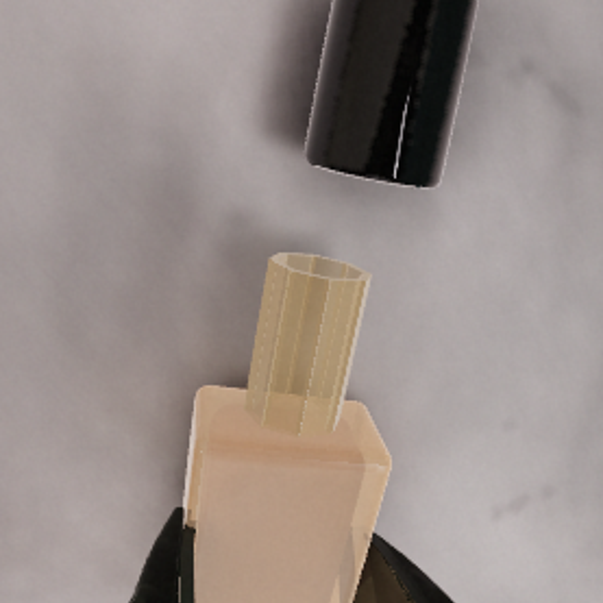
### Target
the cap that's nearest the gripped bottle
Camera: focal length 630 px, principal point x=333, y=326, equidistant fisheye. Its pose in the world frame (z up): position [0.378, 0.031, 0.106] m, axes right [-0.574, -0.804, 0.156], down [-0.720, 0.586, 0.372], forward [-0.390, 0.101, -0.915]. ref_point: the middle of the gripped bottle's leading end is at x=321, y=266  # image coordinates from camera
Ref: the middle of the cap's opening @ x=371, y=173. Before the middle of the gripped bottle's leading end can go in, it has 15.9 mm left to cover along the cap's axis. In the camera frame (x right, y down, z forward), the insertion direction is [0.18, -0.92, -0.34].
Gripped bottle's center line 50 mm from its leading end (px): x=271, y=523
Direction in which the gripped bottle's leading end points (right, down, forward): [0.19, -0.93, -0.30]
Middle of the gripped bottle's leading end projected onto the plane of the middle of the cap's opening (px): x=339, y=167
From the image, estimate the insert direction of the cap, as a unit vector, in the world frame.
[0.69, -0.72, 0.00]
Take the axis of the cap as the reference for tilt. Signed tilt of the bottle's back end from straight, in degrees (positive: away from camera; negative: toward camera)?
-3°
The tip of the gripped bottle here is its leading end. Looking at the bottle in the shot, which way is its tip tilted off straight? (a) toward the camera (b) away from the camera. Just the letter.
b
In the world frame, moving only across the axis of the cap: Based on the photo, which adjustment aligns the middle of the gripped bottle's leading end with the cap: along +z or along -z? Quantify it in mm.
+z, 0.6 mm
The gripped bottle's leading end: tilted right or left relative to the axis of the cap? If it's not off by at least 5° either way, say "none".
none
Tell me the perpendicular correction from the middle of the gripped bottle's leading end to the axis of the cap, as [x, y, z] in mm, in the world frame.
[-3.5, -3.4, 0.6]
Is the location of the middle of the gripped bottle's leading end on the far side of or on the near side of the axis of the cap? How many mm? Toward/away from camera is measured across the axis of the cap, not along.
Hard to tell from this view: probably between 8.0 mm to the near side and 6.0 mm to the far side. I'd look again from closer, or from another side.
